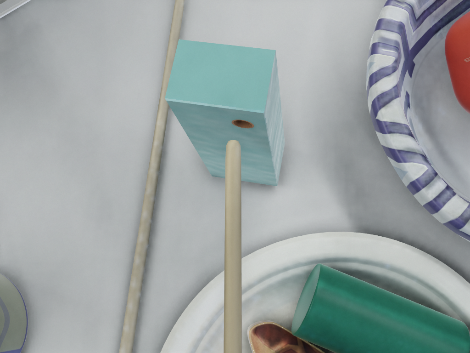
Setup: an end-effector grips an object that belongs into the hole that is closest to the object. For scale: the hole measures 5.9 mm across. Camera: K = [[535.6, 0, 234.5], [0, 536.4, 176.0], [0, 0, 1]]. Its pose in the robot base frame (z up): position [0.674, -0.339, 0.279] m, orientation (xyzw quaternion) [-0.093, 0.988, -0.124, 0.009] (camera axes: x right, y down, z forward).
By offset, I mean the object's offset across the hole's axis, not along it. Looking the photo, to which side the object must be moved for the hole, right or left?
Right
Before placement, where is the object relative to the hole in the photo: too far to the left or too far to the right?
It's too far to the left.
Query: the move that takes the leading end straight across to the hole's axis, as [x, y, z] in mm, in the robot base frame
[-1.6, 0.0, -2.8]
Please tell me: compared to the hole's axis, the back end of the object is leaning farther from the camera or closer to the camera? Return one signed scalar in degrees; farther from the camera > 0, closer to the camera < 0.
-5
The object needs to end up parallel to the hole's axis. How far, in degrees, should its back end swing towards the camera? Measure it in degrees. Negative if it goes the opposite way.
-5
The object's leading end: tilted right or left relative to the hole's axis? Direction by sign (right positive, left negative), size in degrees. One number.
-10
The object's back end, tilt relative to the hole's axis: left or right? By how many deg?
10° right
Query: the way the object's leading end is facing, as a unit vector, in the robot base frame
[0.18, -0.98, -0.08]
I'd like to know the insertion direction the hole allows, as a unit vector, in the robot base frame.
[0.00, -1.00, 0.00]
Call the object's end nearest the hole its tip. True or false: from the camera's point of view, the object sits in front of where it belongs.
True
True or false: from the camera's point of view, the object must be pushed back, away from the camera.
True
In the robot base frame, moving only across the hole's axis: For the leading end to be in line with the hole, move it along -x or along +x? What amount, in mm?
1.6 mm -x
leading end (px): [233, 142]
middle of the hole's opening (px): [242, 124]
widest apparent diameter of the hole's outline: 19 px
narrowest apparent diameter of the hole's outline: 6 px
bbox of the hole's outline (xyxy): [233, 120, 252, 127]
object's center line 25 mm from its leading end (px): [233, 222]
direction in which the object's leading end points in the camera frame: [0.00, -0.95, 0.32]
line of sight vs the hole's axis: 70°
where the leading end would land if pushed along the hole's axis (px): [237, 120]
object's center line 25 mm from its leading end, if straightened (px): [217, 222]
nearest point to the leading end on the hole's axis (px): [238, 145]
